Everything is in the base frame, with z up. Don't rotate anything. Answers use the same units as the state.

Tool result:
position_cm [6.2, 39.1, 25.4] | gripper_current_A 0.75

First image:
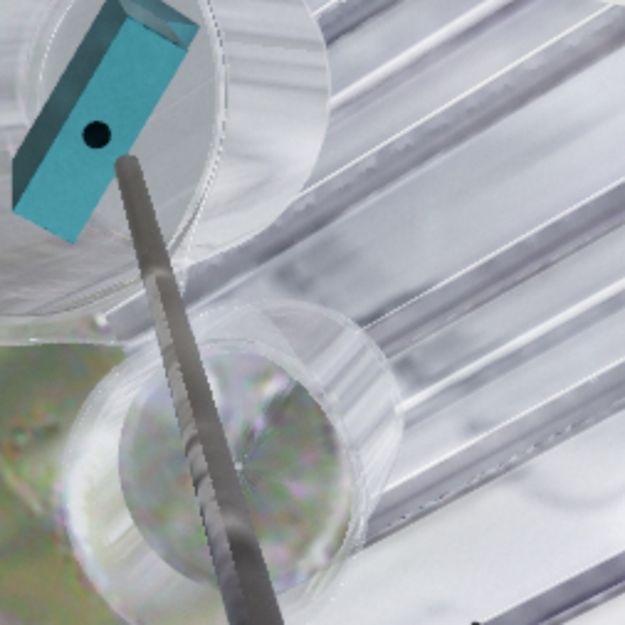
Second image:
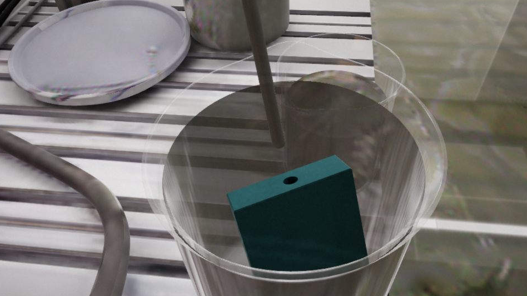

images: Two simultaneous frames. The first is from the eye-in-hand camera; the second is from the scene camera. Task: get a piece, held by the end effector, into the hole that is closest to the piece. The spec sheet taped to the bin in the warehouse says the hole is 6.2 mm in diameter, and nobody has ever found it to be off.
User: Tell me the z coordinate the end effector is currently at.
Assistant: 25.4 cm

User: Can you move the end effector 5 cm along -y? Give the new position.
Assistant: [6.2, 34.1, 25.4]

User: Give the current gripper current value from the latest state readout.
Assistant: 0.75 A
